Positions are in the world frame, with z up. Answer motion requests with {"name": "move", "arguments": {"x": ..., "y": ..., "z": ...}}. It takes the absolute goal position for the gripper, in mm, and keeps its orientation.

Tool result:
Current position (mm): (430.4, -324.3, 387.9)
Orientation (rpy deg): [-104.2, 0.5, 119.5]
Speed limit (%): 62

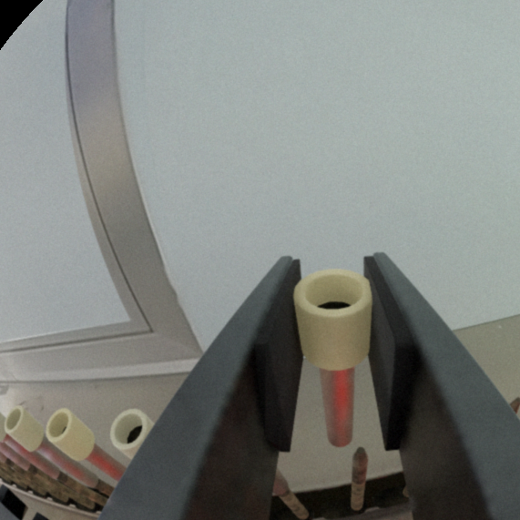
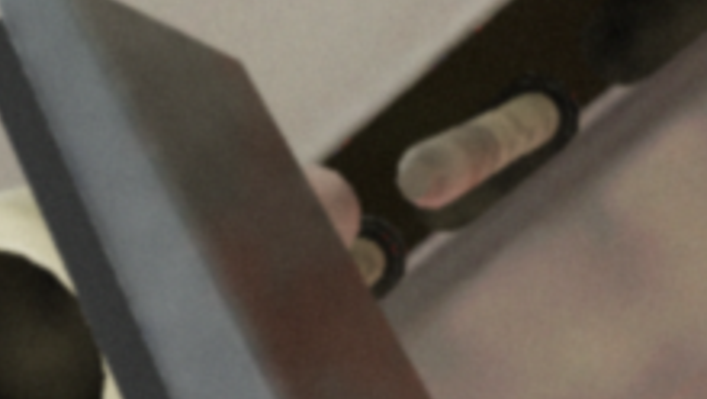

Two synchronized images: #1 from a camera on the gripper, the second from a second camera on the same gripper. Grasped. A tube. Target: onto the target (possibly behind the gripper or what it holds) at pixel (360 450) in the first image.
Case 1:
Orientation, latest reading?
[-104.2, 0.5, 119.5]
